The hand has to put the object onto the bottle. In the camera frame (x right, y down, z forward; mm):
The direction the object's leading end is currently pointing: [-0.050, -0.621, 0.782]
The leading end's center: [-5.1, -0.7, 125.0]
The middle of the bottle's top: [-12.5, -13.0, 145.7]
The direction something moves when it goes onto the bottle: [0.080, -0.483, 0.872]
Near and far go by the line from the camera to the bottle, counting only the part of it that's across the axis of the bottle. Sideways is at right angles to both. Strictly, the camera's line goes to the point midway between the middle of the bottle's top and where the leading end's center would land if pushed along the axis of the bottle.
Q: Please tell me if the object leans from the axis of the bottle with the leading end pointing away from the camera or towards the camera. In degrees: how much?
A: 7° towards

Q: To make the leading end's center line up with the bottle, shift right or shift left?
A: Left

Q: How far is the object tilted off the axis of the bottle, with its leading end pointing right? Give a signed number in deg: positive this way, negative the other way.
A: -10
